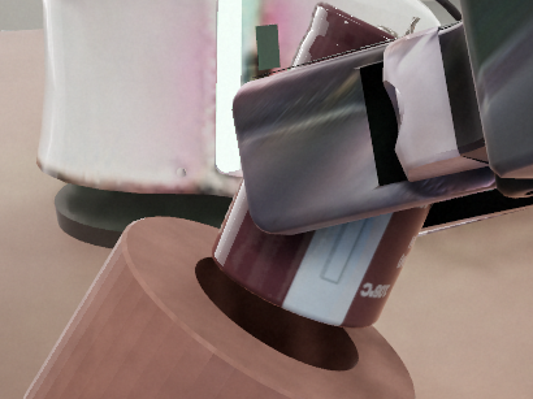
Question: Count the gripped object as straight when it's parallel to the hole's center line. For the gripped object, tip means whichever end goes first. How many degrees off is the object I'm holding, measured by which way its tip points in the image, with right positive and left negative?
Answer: 9°
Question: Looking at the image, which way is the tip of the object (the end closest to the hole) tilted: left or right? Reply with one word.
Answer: right
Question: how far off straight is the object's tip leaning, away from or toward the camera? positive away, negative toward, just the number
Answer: -3°
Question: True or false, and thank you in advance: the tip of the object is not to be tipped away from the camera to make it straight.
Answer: False
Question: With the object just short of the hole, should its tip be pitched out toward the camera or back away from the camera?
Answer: Back away from the camera
